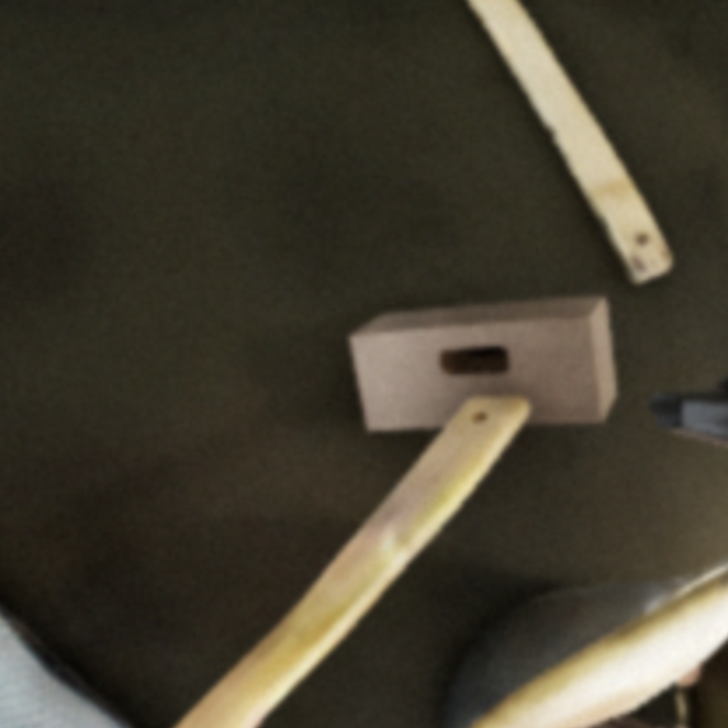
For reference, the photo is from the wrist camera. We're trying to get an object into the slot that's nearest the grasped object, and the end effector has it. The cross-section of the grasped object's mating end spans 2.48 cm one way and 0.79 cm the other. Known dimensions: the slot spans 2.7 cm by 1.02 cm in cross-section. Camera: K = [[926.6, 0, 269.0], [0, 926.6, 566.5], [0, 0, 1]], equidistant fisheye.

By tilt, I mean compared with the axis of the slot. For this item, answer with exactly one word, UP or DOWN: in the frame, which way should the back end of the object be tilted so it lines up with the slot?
UP
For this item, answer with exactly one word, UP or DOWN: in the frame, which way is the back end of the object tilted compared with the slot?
DOWN
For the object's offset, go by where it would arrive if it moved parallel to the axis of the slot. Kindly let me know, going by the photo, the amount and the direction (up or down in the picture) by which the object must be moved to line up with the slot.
Up, 12.9 mm
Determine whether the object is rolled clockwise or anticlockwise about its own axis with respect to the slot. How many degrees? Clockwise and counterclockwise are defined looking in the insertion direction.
1.4° anticlockwise
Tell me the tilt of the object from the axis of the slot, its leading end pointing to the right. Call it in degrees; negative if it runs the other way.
7.6
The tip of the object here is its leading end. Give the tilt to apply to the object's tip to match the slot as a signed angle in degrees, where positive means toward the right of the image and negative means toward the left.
-7.6°
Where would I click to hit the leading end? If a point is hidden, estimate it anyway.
(501, 403)
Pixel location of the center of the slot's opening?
(474, 361)
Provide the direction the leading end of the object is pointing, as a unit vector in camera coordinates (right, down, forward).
[0.57, -0.58, 0.58]
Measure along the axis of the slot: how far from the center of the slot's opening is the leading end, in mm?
Can't tell exactly from this far: roughly 0 to 13 mm. A closer look would settle it.
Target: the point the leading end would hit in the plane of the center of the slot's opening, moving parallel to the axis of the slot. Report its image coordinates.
(504, 400)
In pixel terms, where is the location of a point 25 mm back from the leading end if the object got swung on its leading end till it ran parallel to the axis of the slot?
(483, 425)
